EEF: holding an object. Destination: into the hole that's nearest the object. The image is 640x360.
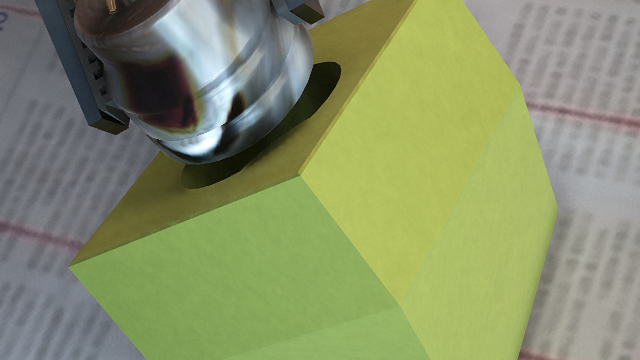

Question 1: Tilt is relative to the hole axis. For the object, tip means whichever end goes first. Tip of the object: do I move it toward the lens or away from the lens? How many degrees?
Toward the lens, 20°
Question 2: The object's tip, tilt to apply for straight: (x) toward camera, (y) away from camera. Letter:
x
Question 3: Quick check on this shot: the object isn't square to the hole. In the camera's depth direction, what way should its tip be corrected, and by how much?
Toward the camera, 20°
